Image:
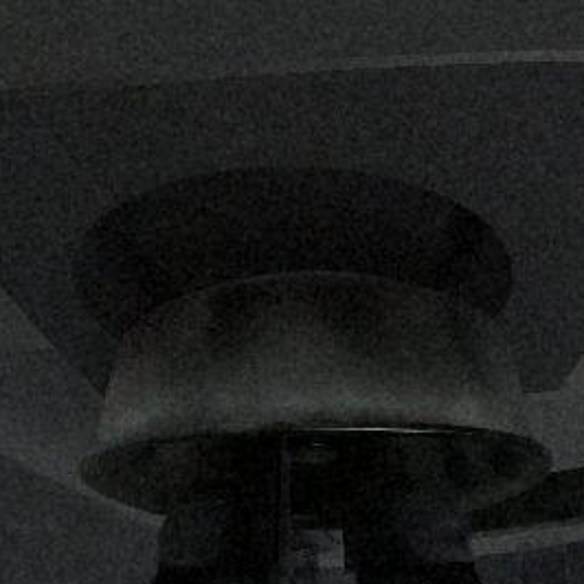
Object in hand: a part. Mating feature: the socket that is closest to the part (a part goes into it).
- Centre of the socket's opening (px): (291, 308)
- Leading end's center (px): (312, 341)
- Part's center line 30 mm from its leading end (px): (314, 497)
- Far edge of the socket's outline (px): (294, 386)
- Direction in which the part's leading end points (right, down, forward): [0.00, -0.76, 0.65]
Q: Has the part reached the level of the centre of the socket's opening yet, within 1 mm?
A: Yes
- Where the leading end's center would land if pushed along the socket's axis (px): (312, 339)
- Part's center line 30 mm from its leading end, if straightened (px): (313, 497)
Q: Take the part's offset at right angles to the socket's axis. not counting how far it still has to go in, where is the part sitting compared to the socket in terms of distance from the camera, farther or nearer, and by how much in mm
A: farther, 12.5 mm
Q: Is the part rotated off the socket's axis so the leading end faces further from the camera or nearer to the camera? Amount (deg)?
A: Further, 1 deg
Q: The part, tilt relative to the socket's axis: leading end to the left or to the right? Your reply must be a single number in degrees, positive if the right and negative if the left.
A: 0
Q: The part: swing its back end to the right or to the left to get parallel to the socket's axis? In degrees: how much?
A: 0 deg
